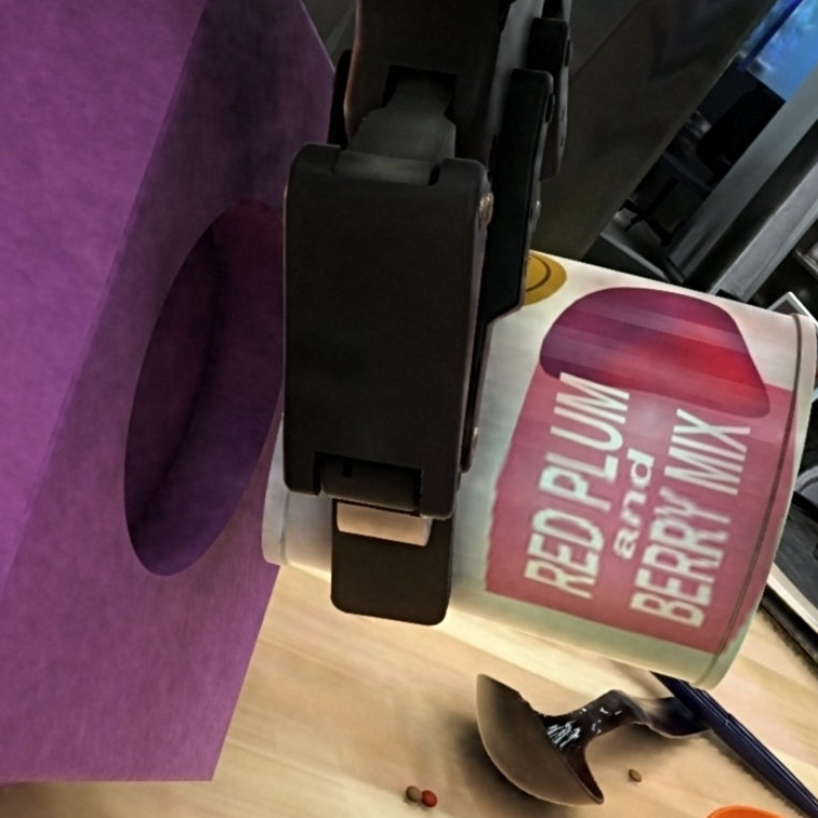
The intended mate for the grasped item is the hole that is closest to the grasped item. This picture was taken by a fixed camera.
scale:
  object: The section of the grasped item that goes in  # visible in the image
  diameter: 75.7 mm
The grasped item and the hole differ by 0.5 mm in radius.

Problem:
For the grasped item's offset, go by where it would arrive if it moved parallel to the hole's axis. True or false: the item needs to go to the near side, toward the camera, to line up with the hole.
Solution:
True

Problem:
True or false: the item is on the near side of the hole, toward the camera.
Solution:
False

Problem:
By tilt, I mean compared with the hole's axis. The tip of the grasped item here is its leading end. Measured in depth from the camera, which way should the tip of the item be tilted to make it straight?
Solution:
Away from the camera

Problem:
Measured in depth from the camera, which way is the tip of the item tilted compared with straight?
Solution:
Toward the camera

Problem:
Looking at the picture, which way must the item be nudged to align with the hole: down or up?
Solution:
Down

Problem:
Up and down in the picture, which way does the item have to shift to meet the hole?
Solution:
Down

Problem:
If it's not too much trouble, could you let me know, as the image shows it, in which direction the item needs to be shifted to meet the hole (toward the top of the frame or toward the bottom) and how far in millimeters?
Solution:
Toward the bottom of the frame, 6.6 mm
